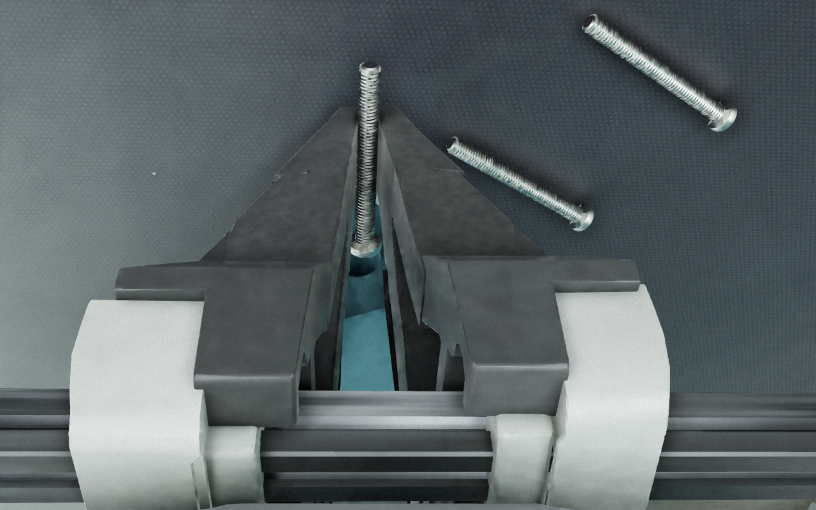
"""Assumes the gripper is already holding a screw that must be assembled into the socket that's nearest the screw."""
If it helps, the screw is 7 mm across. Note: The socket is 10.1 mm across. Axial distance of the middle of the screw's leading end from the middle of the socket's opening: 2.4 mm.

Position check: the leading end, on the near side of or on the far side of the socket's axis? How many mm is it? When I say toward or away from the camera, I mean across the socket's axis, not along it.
near side, 0.3 mm
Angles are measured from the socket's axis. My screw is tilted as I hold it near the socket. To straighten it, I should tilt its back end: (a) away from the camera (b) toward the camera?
b
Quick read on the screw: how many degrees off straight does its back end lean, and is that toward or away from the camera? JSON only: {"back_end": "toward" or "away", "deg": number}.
{"back_end": "away", "deg": 13}
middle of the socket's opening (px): (356, 257)
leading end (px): (364, 251)
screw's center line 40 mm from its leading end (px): (369, 77)
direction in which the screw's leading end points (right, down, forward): [-0.05, 0.78, 0.63]
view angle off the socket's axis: 38°
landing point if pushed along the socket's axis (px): (364, 258)
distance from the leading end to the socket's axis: 1.6 mm
